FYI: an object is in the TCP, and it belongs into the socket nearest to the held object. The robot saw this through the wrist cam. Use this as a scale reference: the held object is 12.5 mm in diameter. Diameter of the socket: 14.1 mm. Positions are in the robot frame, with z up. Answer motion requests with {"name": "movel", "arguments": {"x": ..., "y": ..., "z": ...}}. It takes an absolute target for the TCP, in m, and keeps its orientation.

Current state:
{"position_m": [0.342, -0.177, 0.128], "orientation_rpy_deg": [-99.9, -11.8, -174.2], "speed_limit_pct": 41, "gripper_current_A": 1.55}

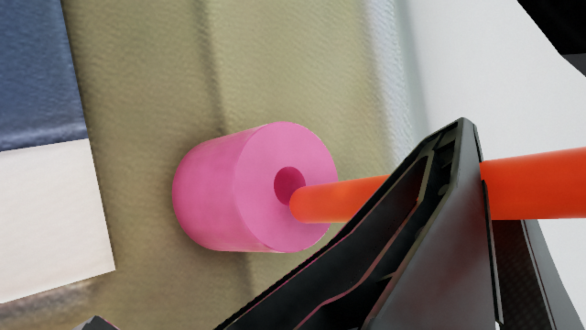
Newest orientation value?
[-99.9, -11.8, -174.2]
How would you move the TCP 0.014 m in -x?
{"name": "movel", "arguments": {"x": 0.328, "y": -0.177, "z": 0.128}}
